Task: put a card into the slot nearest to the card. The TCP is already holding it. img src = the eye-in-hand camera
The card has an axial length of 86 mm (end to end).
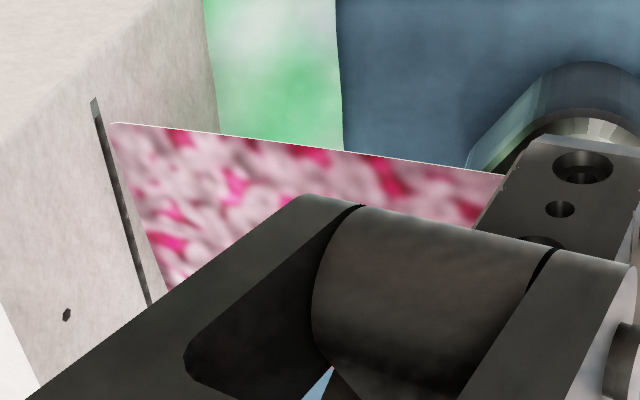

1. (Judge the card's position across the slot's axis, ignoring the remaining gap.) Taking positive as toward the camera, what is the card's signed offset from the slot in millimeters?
+2 mm
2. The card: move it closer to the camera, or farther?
Farther
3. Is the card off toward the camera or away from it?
toward
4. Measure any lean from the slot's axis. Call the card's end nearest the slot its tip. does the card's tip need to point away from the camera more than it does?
no
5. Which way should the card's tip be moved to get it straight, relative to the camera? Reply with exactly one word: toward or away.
toward
